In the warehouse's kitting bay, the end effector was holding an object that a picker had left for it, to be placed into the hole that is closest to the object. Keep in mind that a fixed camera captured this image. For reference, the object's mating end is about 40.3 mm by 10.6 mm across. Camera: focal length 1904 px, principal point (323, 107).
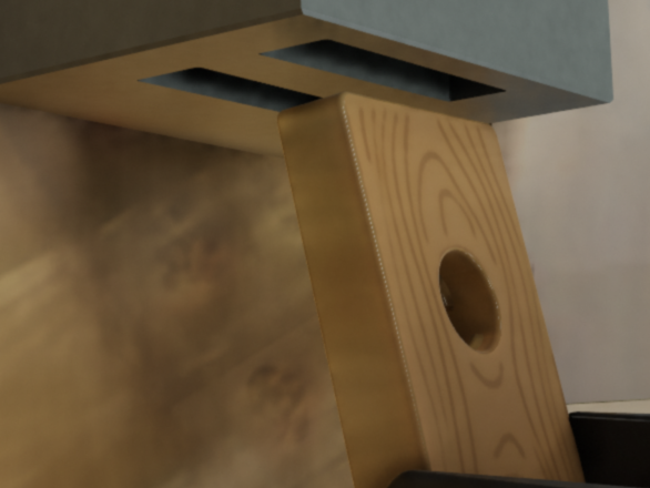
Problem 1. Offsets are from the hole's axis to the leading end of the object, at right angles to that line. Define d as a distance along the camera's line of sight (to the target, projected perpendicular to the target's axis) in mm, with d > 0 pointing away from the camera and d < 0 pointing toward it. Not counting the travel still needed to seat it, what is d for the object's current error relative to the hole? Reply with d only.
6
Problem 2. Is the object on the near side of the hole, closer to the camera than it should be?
No
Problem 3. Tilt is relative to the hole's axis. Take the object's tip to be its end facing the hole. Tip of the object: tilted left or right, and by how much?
Left by 11°
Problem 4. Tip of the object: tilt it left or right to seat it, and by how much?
Right by 11°
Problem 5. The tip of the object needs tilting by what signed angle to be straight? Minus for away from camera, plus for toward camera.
+3°
